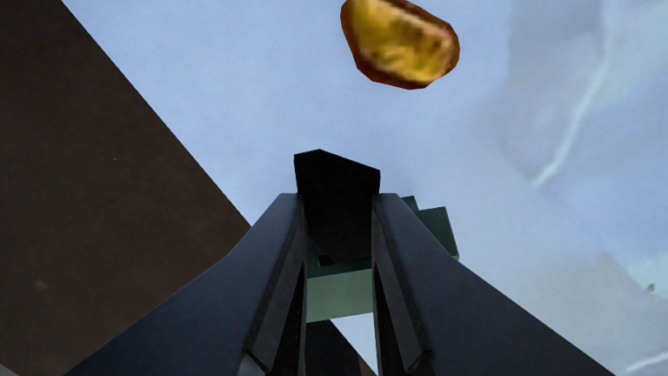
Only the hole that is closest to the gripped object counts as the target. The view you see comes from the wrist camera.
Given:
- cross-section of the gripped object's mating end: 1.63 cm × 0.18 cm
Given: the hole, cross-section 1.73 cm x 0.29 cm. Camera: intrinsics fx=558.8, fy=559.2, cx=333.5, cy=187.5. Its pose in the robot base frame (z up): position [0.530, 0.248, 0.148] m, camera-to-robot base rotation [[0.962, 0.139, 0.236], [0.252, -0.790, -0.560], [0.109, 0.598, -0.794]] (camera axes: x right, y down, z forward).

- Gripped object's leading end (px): [348, 259]
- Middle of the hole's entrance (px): [353, 255]
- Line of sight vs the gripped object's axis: 33 deg
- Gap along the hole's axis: 3.0 mm
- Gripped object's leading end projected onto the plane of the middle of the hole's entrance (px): [348, 265]
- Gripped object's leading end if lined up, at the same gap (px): [352, 250]
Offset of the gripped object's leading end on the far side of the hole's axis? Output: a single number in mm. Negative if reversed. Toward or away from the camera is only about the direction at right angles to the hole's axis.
-2.4
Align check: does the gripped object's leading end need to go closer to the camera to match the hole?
No
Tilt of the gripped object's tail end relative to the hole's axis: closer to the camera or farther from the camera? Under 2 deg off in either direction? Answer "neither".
Farther
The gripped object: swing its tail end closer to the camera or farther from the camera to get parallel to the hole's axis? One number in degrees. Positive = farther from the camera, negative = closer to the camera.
-8
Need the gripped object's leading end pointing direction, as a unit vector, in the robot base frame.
[0.42, -0.89, -0.21]
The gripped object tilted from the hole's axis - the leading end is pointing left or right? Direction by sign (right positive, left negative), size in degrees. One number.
4
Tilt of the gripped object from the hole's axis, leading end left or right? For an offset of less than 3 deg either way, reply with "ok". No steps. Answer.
Right
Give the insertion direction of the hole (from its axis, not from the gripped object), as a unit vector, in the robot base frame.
[0.34, -0.87, -0.34]
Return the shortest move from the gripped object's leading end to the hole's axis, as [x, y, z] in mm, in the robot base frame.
[1.1, 1.3, -2.1]
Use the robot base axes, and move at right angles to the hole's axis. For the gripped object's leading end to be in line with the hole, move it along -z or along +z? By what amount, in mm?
-z, 2.1 mm
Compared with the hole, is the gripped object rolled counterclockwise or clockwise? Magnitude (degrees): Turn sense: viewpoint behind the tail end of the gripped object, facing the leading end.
Clockwise, 7 deg
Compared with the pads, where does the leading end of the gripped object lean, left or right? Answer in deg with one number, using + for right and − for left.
8
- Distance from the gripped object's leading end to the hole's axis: 2.7 mm
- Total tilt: 9 deg
